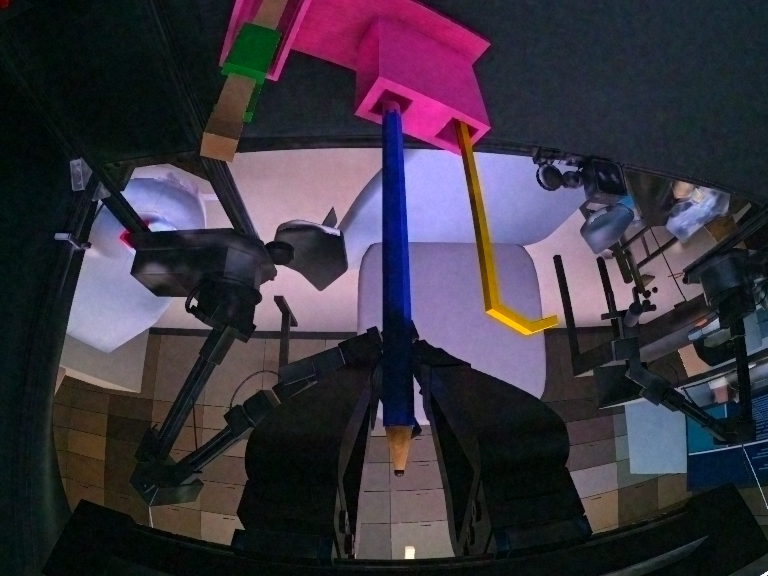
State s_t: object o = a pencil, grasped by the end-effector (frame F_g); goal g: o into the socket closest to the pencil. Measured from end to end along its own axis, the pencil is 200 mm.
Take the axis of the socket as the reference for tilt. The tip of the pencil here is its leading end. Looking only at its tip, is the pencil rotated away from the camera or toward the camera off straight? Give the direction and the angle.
Away from the camera, 6°
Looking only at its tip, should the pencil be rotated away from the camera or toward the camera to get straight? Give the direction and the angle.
Toward the camera, 6°
